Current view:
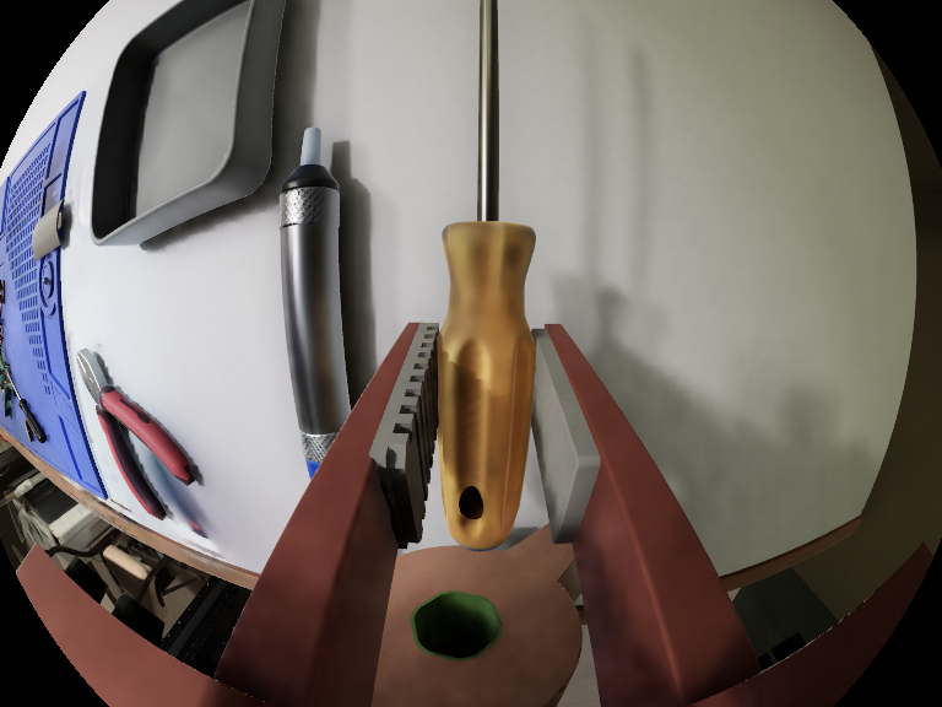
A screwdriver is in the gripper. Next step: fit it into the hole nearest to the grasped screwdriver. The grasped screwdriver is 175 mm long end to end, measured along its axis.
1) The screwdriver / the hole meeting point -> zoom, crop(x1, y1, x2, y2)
crop(300, 157, 850, 707)
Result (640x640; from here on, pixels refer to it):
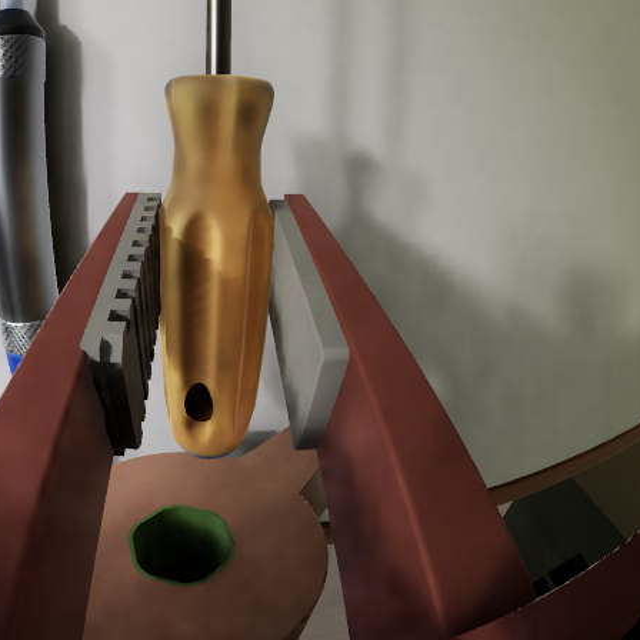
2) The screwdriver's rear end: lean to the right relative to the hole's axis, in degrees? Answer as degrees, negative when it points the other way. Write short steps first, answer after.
Leading end at [208, 442]
50 mm back along its center line: [215, 234]
If it were straight, that would be at [209, 231]
The difference has a component of 5.0 px to the right
At about 5.55 px/mm, that's 5.0 / 5.55 = 0.9 mm
Its rear end leans asin(0.9 / 50) = 1° that way, so its leading end points to the left
Final answer: +1
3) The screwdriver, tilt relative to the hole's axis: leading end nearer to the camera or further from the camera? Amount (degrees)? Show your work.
Leading end at [208, 442]
50 mm back along its center line: [215, 234]
If it were straight, that would be at [209, 231]
The difference has a component of 3.1 px nearer to the camera
At about 1.27 px/mm, that's 3.1 / 1.27 = 2.4 mm
Its rear end leans asin(2.4 / 50) = 3° that way, so its leading end points further from the camera
Final answer: 3 degrees further
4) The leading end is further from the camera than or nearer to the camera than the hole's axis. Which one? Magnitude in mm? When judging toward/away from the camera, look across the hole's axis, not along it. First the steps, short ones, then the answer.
Leading end at [208, 442], hole at [181, 542]
Gap along the axis ≈ 15.1 mm
Pushed straight in, it lands at [207, 484]
Its miss has a component of 58.2 px further from the camera
Scale that way ≈ 3.12 px/mm
Offset = 58.2 / 3.12 = 18.7 mm
Final answer: 18.7 mm further
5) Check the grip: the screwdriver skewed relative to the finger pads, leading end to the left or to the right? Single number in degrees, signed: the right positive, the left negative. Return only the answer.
-1
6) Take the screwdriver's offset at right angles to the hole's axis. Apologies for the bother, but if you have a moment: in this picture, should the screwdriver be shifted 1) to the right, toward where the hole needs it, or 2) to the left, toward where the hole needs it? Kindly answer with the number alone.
2
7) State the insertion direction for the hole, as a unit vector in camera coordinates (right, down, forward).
[0.00, 0.98, 0.21]
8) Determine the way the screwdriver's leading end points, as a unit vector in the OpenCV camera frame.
[-0.01, 0.97, 0.26]
